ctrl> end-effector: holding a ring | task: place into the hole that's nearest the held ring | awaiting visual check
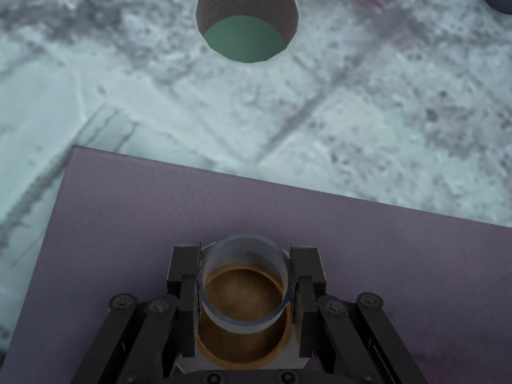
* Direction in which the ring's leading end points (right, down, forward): [-0.05, 0.40, 0.91]
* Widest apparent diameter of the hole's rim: 100 px
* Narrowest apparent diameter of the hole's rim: 96 px
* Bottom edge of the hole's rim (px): (241, 366)
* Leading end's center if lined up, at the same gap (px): (242, 315)
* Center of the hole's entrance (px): (242, 315)
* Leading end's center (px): (244, 288)
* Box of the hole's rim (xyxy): [193, 266, 290, 366]
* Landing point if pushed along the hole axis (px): (243, 289)
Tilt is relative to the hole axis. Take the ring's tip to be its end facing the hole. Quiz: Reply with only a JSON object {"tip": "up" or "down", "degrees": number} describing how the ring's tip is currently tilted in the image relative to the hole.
{"tip": "down", "degrees": 11}
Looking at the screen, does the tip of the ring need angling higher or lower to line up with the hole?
Higher
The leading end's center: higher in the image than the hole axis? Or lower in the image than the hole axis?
Higher
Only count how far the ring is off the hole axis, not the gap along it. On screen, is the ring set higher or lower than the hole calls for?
higher
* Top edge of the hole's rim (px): (242, 266)
